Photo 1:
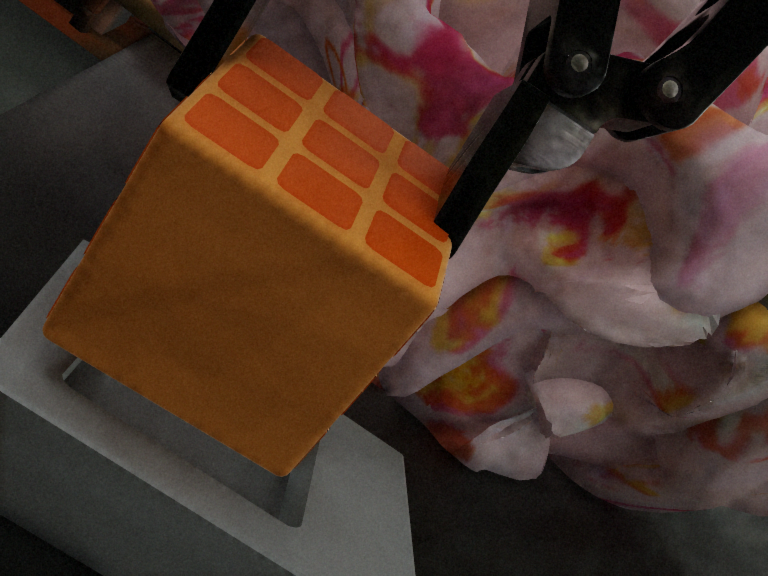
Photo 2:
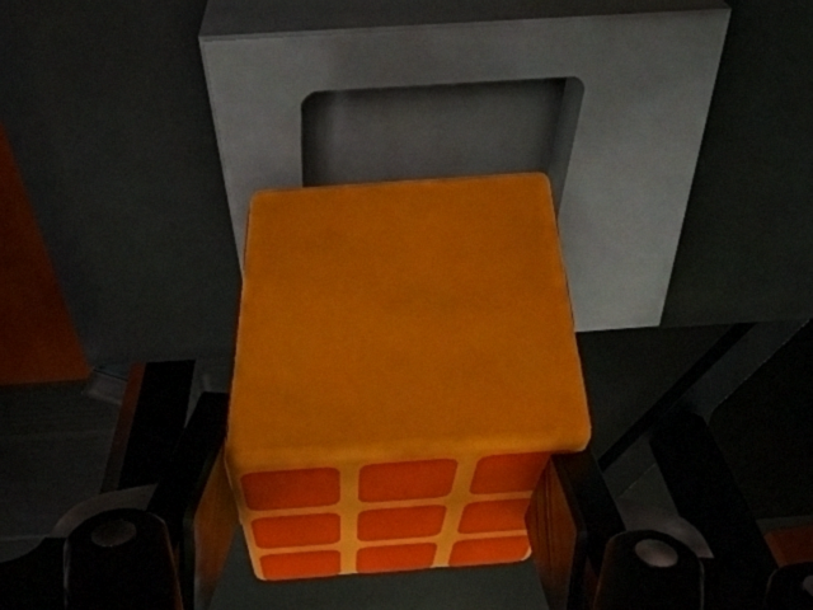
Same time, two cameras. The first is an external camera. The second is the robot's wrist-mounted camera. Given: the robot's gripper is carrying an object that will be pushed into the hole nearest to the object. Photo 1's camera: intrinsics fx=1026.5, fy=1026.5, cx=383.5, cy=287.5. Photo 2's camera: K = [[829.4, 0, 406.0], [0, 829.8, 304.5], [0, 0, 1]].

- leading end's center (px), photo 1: (206, 340)
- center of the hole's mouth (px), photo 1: (210, 403)
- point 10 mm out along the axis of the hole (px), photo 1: (235, 371)
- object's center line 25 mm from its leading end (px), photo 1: (266, 264)
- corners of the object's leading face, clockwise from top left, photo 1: (127, 208), (334, 341), (296, 493), (38, 340)
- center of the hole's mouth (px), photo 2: (433, 203)
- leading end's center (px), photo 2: (393, 266)
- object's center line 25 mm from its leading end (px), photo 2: (401, 366)
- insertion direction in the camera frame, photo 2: [-0.09, -0.63, 0.77]
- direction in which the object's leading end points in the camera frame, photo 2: [-0.07, -0.81, 0.59]
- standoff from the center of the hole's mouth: 14.6 mm
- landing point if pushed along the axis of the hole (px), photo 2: (388, 228)
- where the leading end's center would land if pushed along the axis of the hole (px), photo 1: (168, 389)
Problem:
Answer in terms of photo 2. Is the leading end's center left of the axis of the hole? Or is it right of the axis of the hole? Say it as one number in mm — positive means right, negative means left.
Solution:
-10.9
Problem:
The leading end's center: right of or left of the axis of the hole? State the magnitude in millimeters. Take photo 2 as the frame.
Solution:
10.9 mm left
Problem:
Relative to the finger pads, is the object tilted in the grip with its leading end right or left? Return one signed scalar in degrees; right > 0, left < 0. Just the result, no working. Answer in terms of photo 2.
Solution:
-5
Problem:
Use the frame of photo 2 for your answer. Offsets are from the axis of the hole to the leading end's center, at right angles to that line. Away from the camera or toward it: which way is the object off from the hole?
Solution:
away
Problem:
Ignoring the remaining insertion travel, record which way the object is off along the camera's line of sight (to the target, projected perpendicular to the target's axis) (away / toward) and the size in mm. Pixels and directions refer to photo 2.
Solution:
Away, 4.4 mm
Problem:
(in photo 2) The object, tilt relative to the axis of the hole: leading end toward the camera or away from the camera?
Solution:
toward
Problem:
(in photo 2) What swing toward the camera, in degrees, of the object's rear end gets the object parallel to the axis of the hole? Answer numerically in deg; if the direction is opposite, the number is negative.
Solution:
+14
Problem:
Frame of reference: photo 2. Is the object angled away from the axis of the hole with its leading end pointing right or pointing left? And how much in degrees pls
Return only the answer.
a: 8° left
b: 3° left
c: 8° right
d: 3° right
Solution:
d
